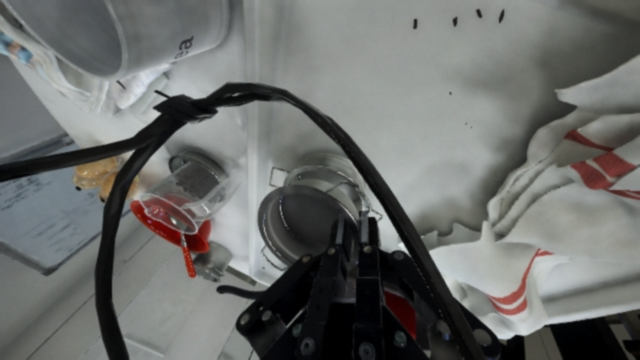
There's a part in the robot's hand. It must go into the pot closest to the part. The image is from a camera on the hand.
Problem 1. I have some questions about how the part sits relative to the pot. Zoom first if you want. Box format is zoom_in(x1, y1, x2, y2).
zoom_in(250, 90, 410, 250)
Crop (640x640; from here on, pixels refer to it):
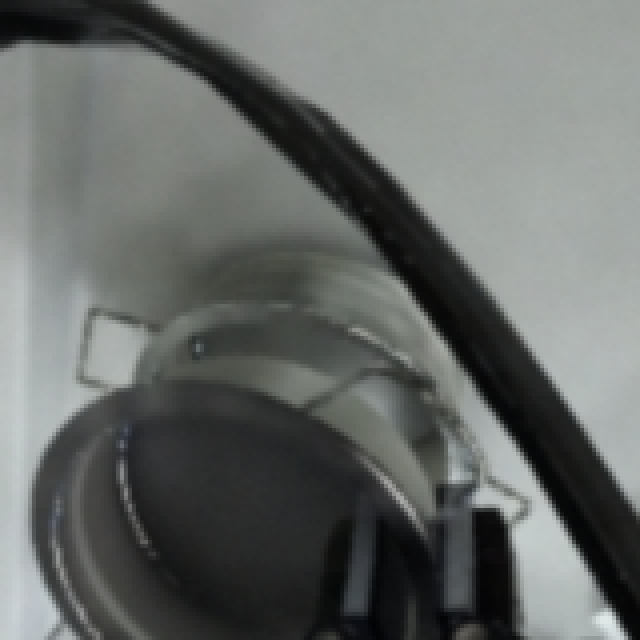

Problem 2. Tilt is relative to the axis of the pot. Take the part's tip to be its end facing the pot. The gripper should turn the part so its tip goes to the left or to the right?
So the tip goes to the left.

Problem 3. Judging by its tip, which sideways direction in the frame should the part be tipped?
Left

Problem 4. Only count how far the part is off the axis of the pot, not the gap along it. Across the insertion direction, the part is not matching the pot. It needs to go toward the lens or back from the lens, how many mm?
Back from the lens, 9 mm.

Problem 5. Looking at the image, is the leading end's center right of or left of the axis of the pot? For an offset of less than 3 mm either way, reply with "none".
none

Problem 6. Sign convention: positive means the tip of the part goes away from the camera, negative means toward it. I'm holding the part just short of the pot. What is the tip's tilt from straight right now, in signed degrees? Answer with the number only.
16

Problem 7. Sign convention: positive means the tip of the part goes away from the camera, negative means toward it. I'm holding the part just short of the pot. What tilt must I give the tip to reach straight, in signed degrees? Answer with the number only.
-16
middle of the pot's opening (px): x=293, y=443
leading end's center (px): x=269, y=507
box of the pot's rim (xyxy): [150, 324, 448, 539]
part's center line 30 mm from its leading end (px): x=224, y=583
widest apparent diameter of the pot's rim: 311 px
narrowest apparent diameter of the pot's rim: 196 px
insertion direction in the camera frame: [0.30, -0.66, 0.69]
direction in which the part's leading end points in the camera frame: [0.32, -0.41, 0.86]
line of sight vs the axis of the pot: 51 degrees
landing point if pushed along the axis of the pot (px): x=301, y=424
